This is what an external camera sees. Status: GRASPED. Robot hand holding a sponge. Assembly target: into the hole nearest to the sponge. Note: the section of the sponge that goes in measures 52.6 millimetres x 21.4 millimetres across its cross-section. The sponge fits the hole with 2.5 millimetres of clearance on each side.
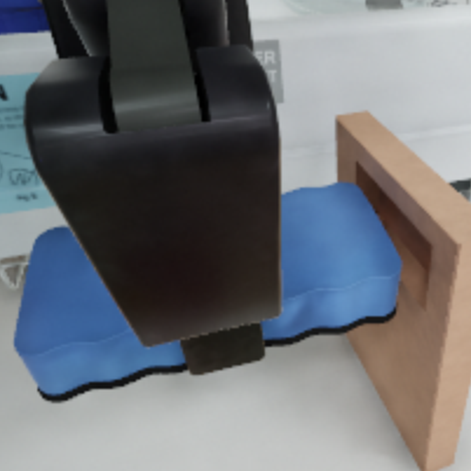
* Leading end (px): [378, 243]
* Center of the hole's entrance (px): [387, 229]
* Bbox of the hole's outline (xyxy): [354, 159, 433, 312]
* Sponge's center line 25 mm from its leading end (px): [309, 257]
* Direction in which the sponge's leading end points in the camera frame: [0.94, -0.18, 0.29]
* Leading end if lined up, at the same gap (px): [381, 231]
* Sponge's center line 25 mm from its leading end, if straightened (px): [310, 260]
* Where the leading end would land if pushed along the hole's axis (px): [384, 242]

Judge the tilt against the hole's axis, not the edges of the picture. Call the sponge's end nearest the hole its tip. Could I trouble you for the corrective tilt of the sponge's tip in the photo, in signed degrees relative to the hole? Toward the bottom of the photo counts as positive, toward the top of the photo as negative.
-3°

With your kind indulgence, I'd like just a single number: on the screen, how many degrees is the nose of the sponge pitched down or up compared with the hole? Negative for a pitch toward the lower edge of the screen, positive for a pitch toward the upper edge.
-3°

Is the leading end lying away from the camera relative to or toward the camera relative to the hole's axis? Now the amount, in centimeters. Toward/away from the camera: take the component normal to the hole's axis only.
0.59 cm away

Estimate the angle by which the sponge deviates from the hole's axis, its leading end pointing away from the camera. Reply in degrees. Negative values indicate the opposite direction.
-4

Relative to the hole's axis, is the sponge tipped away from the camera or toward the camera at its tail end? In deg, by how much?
4° away
